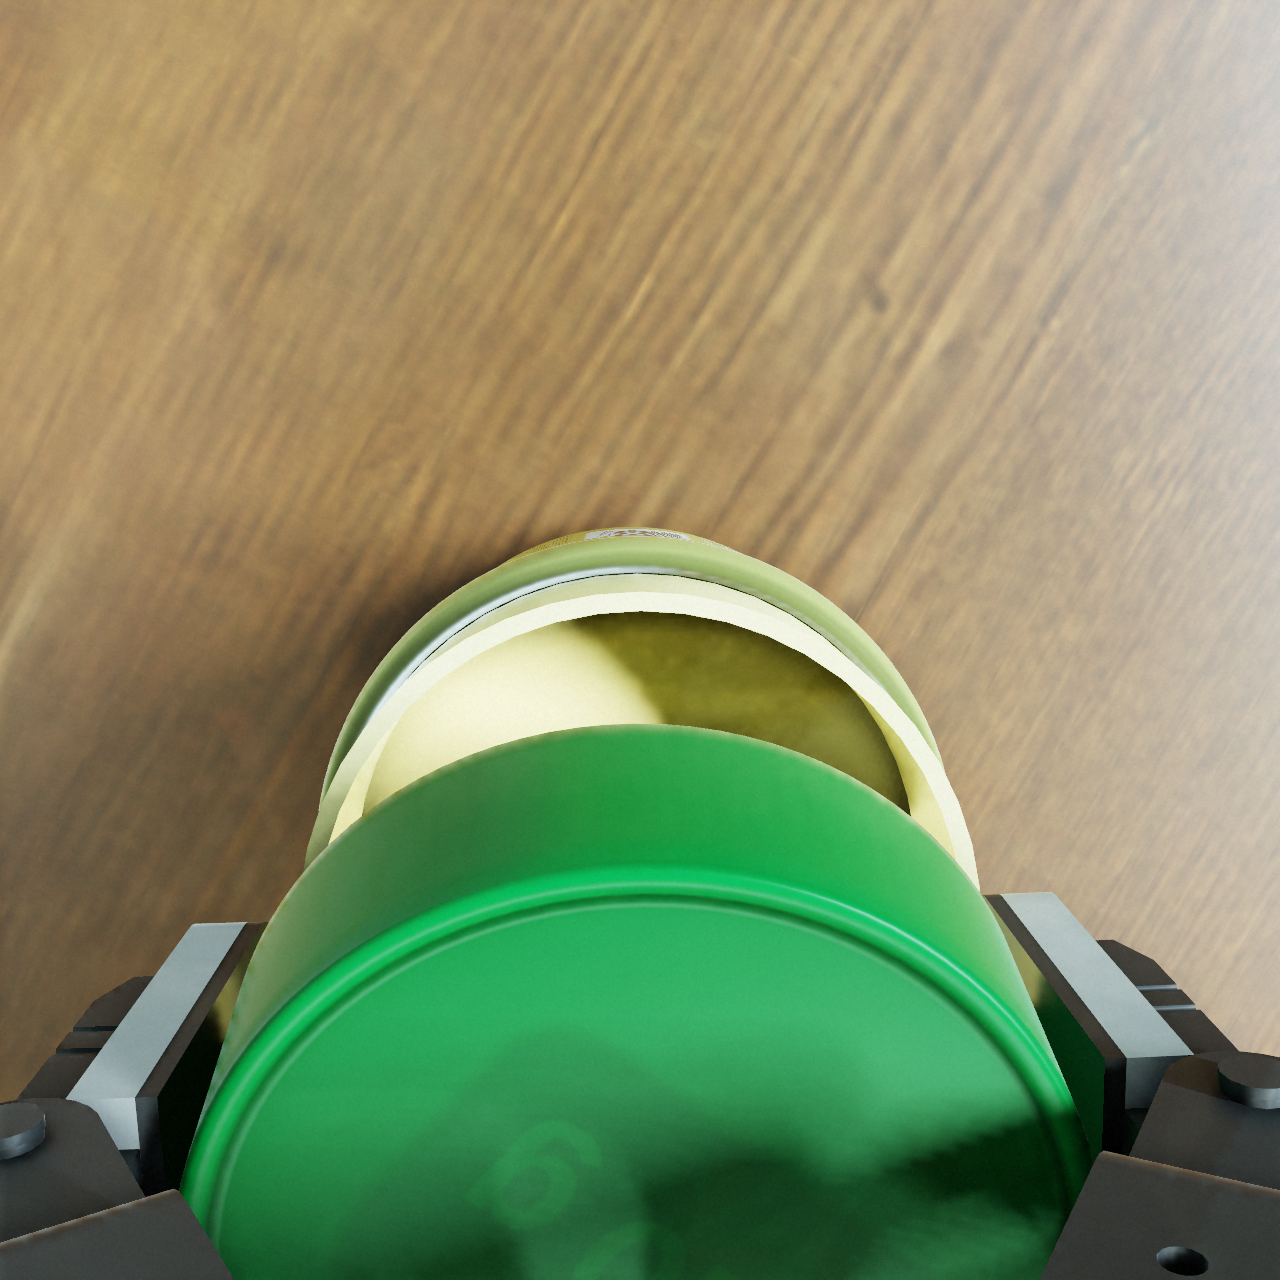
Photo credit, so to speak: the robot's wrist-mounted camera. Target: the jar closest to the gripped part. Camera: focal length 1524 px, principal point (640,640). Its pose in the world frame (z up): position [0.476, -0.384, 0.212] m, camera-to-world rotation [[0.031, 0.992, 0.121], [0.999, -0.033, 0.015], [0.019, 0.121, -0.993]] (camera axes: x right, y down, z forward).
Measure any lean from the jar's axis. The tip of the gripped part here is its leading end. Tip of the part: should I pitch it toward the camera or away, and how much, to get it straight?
Away, 12°
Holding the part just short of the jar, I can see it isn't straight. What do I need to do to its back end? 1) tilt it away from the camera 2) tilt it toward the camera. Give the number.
2
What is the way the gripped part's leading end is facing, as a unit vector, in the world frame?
[-0.21, -0.01, -0.98]
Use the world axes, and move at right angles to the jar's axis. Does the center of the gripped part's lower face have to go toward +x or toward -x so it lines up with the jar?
-x
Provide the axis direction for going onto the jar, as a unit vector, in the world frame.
[0.00, 0.00, -1.00]
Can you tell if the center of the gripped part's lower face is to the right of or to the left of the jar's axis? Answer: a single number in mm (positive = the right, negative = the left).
-1.3
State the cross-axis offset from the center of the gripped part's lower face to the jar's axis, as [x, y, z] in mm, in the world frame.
[-11.7, 1.2, 0.0]
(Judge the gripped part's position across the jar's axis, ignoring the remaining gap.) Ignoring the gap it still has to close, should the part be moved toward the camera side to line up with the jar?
Yes
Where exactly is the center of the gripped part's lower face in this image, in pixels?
(632,1092)
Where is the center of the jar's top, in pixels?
(640,931)
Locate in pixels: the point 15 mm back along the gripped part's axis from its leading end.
(638,1211)
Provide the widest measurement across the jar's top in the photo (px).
688
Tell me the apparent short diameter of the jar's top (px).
651
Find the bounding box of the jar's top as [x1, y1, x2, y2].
[296, 591, 978, 1254]
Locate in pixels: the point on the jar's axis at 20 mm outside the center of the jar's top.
(645,1012)
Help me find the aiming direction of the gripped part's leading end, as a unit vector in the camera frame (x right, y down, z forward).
[-0.03, -0.33, 0.94]
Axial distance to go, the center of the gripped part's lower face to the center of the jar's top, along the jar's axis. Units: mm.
7.8 mm
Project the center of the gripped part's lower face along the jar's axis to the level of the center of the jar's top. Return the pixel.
(631,1057)
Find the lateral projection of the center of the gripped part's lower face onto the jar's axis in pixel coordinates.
(642,960)
